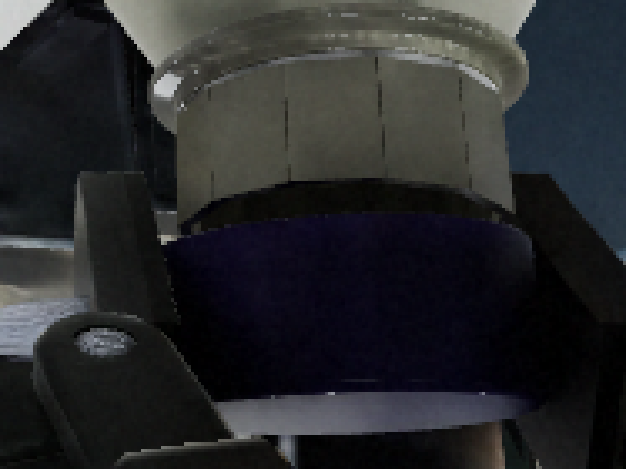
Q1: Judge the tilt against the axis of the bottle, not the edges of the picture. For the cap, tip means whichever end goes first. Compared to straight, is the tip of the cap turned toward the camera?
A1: Yes
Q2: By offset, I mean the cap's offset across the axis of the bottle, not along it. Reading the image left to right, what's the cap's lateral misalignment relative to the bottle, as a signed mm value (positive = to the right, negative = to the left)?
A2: -2 mm
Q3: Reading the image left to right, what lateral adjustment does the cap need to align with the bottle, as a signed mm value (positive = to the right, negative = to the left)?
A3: +2 mm
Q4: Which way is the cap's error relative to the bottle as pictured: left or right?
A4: Left
